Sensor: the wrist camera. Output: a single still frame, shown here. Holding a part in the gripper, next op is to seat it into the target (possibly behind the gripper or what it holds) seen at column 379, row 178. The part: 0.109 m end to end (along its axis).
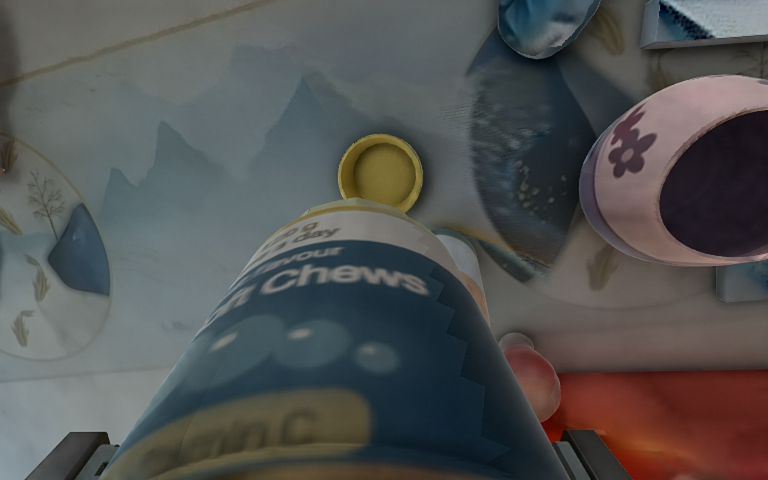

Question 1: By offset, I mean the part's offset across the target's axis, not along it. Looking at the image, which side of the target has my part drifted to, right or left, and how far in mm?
Right, 20.5 mm

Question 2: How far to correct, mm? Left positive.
20.5 mm

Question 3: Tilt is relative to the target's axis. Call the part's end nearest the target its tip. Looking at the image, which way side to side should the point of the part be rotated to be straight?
Right

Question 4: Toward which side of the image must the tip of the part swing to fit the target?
Right

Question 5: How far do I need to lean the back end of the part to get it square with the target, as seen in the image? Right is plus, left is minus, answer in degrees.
-13°

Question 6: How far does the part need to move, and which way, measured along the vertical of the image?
15.3 mm toward the top

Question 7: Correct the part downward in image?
No

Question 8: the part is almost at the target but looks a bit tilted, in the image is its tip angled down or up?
its tip is angled up.

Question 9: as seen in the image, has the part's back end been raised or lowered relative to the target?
it's been lowered.

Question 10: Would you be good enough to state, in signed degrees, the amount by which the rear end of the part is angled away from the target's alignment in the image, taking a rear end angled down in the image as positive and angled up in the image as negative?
+6°
